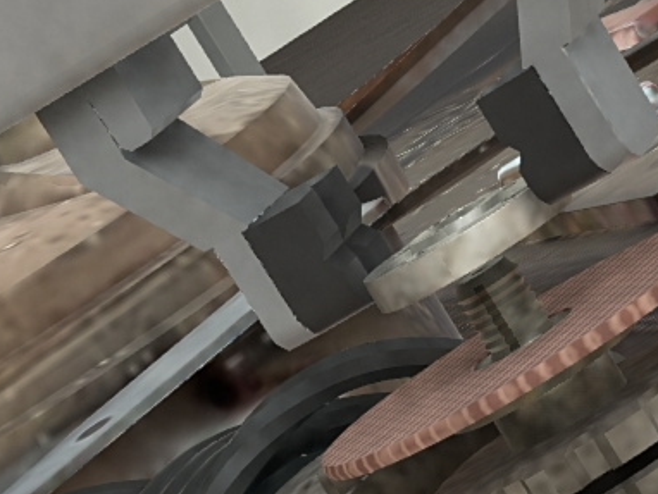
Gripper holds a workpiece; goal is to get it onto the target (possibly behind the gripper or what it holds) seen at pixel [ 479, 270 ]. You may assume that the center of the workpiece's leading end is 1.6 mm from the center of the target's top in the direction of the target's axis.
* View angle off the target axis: 84.0°
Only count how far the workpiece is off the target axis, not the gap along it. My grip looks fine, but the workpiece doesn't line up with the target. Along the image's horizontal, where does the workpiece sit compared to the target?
To the right of it.
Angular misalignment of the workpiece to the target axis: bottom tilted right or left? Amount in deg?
0.3° left
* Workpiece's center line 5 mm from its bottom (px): [458, 223]
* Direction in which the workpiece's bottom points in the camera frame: [0.53, 0.85, 0.08]
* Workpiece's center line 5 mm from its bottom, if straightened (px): [457, 223]
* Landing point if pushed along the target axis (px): [483, 265]
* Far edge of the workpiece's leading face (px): [471, 246]
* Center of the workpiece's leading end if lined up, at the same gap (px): [473, 260]
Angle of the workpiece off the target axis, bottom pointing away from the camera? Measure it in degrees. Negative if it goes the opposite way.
-0.4
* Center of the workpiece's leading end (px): [477, 255]
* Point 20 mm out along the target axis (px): [400, 143]
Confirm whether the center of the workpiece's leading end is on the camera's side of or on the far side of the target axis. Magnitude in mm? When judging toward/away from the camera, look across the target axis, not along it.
3.2 mm to the far side
